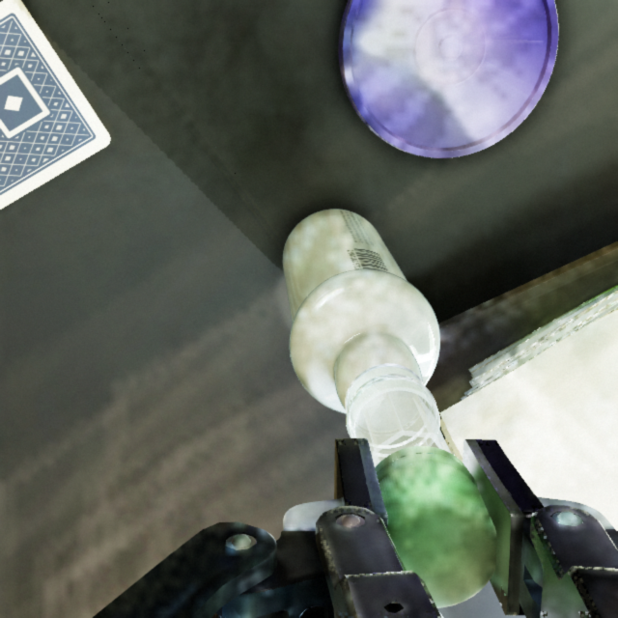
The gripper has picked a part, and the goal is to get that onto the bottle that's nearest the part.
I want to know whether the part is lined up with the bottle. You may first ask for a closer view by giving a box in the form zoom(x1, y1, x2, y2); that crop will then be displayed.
zoom(300, 380, 520, 600)
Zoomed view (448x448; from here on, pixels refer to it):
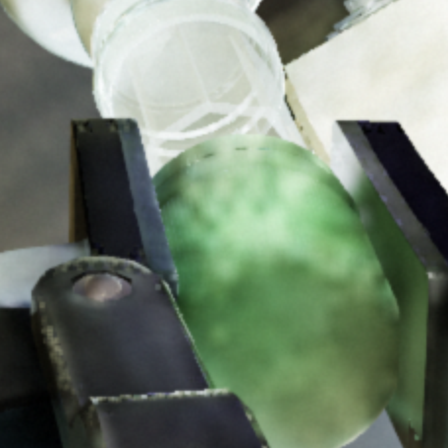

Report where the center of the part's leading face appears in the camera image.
(240, 234)

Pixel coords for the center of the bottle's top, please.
(222, 175)

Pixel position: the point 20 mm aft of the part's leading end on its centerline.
(274, 345)

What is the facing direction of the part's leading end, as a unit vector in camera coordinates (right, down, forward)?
[-0.02, -0.30, 0.95]

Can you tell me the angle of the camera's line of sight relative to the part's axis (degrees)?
33°

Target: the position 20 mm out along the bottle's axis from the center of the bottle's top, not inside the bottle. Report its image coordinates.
(263, 286)

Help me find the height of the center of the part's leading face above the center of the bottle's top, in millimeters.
10.9 mm

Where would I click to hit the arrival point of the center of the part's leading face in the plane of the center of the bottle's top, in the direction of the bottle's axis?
(220, 176)

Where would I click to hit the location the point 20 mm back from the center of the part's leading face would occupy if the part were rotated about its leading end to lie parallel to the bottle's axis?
(286, 360)

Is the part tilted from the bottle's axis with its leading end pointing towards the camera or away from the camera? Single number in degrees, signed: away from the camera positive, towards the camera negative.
6

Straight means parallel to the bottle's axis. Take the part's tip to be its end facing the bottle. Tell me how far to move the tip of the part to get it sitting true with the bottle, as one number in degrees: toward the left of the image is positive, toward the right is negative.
2°

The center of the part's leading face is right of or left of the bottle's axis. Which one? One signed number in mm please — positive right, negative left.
-0.3

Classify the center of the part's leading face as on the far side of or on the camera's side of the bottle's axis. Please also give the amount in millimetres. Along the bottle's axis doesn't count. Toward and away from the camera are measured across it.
far side, 0.1 mm

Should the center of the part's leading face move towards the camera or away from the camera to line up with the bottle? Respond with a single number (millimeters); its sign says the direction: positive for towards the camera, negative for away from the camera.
0.1

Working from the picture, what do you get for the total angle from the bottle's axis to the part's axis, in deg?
6°
